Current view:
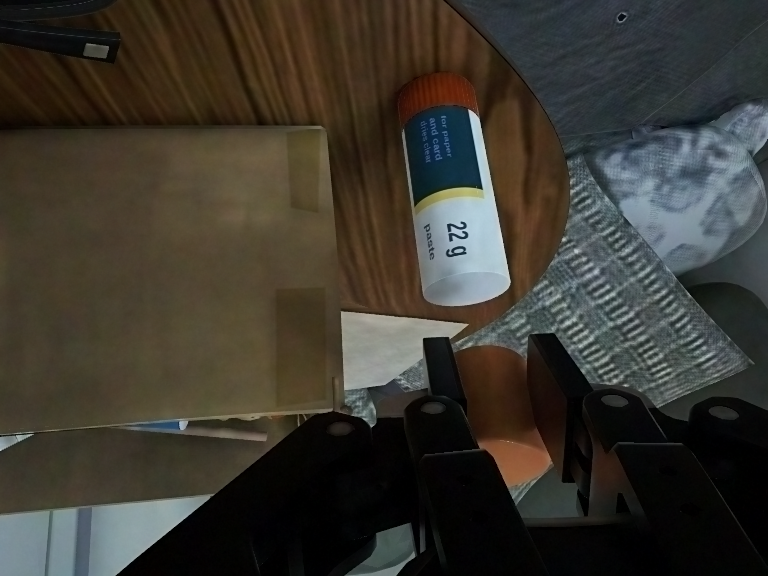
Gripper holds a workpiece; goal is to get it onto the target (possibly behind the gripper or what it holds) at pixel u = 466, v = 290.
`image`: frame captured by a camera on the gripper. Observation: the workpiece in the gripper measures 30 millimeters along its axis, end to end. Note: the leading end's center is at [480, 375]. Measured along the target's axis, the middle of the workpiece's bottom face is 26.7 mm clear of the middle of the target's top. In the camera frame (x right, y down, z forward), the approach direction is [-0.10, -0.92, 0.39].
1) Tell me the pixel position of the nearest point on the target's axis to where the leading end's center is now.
[480, 374]
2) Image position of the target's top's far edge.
[469, 305]
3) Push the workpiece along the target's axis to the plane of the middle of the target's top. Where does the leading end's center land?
[466, 290]
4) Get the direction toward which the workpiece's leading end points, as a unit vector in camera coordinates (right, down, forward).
[-0.03, -0.71, 0.71]
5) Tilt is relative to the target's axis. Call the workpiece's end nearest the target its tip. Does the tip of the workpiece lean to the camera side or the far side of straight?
It leans to the far side, by 23°.
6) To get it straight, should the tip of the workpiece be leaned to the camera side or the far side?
Lean it 23° to the camera side.
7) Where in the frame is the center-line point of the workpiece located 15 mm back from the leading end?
[487, 419]
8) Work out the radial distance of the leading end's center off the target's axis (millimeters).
0.4
